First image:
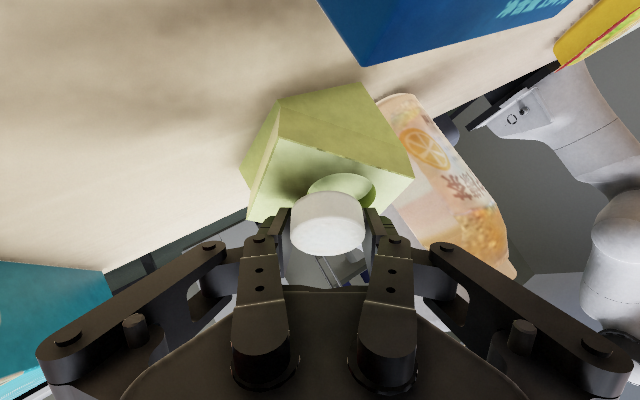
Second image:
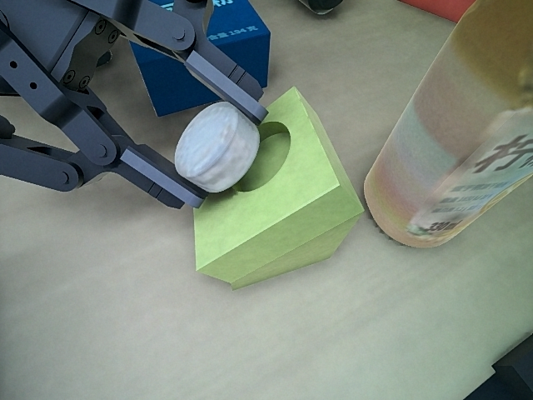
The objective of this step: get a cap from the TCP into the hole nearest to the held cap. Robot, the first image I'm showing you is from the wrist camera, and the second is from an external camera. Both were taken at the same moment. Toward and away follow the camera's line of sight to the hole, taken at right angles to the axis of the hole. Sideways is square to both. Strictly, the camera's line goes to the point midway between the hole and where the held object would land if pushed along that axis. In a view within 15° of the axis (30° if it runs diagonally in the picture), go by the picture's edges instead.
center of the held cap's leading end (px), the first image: (326, 212)
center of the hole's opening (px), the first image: (341, 197)
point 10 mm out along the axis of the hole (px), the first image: (342, 211)
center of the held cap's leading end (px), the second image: (228, 156)
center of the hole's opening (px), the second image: (256, 155)
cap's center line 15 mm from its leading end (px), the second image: (205, 138)
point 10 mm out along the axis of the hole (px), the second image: (243, 144)
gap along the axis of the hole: 12 mm
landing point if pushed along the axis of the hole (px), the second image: (244, 168)
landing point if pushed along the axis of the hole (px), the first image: (325, 196)
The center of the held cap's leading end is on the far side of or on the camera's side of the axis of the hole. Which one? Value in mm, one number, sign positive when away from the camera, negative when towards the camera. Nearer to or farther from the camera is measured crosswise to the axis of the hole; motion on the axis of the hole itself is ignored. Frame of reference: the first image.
-2
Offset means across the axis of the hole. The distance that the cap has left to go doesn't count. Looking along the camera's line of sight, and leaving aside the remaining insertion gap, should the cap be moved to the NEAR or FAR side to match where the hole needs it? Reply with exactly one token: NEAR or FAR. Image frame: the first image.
FAR
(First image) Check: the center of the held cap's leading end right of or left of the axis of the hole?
left
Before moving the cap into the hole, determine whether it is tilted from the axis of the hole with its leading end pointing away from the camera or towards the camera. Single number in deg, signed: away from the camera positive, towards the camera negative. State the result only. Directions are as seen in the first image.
-1
